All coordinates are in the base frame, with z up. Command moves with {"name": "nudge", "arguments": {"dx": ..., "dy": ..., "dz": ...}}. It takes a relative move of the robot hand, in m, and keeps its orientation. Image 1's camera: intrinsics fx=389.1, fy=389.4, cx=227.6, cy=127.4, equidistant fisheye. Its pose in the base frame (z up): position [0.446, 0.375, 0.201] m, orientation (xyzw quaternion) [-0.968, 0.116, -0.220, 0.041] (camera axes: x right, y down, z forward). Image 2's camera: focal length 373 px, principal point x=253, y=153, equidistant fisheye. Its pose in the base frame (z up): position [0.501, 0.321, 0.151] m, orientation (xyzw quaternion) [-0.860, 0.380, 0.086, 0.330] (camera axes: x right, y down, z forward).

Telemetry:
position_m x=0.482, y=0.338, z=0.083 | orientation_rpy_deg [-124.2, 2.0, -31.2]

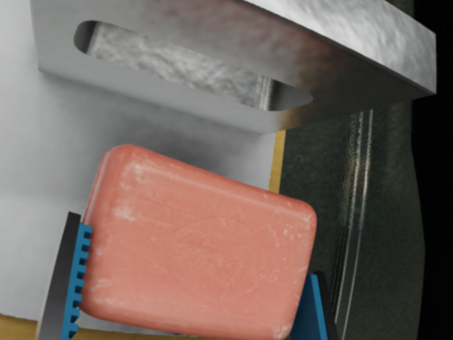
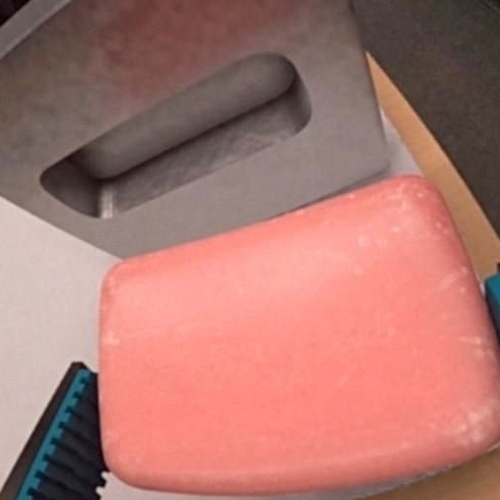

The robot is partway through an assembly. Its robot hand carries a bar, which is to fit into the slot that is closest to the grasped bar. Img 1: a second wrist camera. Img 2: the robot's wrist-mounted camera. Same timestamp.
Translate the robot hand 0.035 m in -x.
{"name": "nudge", "arguments": {"dx": -0.035, "dy": 0.000, "dz": 0.000}}
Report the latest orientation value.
[-124.2, 2.0, -31.2]
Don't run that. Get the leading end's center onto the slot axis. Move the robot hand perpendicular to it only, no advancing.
{"name": "nudge", "arguments": {"dx": -0.016, "dy": 0.008, "dz": 0.007}}
